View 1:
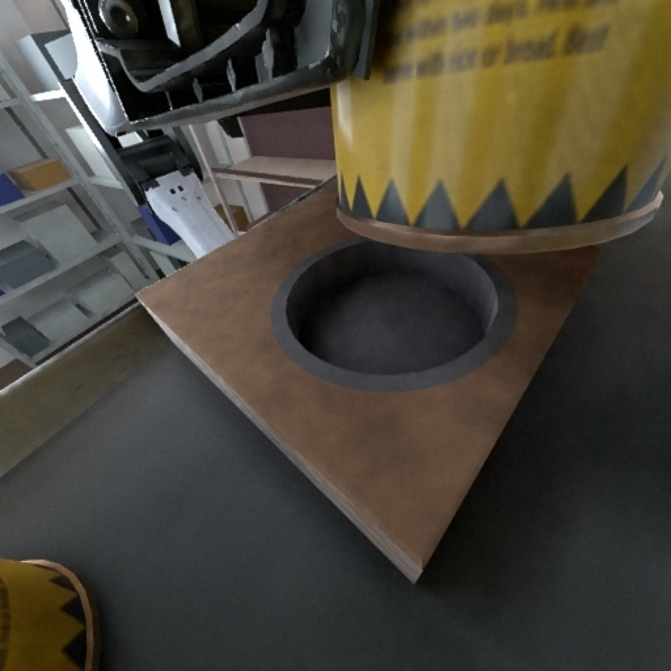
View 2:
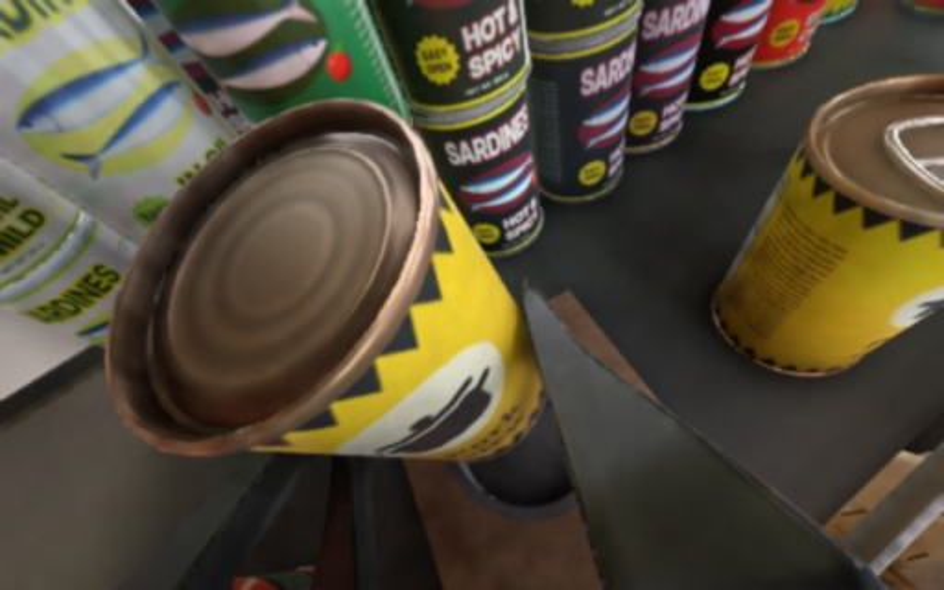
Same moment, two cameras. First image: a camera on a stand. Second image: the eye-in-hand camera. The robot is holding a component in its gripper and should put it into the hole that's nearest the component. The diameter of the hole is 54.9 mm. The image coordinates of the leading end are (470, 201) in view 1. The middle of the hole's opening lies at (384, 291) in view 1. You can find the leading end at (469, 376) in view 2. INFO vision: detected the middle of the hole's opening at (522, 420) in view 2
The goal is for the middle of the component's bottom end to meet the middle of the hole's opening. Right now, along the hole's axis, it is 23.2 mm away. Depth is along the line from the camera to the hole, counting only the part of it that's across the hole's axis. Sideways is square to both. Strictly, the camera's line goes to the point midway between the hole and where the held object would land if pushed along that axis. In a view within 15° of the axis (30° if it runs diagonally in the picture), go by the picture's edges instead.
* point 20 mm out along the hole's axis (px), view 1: (382, 220)
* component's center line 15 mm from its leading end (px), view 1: (486, 107)
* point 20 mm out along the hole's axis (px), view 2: (514, 405)
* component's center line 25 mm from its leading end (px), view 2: (439, 357)
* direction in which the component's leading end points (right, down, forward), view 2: [0.33, 0.40, 0.85]
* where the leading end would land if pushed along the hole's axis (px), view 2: (483, 396)
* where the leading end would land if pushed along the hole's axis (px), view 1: (453, 292)

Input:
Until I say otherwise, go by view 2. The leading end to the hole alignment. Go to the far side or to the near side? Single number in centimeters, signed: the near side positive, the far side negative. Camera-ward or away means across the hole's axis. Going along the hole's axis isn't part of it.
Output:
1.57

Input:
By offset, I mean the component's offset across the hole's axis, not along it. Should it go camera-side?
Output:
Yes.

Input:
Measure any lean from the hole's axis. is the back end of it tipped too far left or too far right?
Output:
left

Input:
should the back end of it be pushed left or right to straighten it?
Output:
right

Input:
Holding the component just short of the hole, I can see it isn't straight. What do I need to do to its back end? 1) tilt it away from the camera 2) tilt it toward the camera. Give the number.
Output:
1

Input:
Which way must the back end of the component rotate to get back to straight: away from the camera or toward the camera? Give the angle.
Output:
Away from the camera, 3.7°
